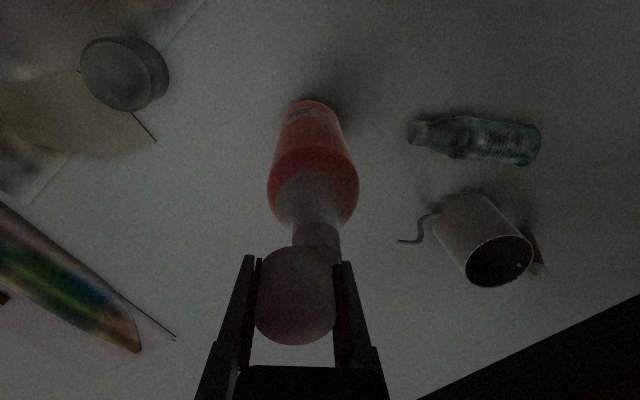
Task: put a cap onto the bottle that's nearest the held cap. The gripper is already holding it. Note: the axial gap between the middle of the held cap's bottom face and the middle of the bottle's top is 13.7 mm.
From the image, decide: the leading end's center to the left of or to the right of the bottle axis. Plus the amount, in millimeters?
9.6 mm left

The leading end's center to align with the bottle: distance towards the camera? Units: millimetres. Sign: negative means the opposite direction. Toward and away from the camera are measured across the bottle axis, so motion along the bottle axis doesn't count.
-6.0

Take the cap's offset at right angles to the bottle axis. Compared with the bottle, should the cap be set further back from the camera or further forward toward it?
Further back
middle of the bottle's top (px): (317, 264)
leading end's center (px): (296, 276)
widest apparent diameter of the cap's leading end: 76 px
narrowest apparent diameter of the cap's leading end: 57 px
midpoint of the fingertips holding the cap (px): (296, 272)
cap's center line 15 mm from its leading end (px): (295, 303)
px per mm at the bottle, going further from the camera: 1.6
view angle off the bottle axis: 41 deg
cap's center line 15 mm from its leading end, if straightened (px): (295, 304)
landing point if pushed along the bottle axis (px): (296, 255)
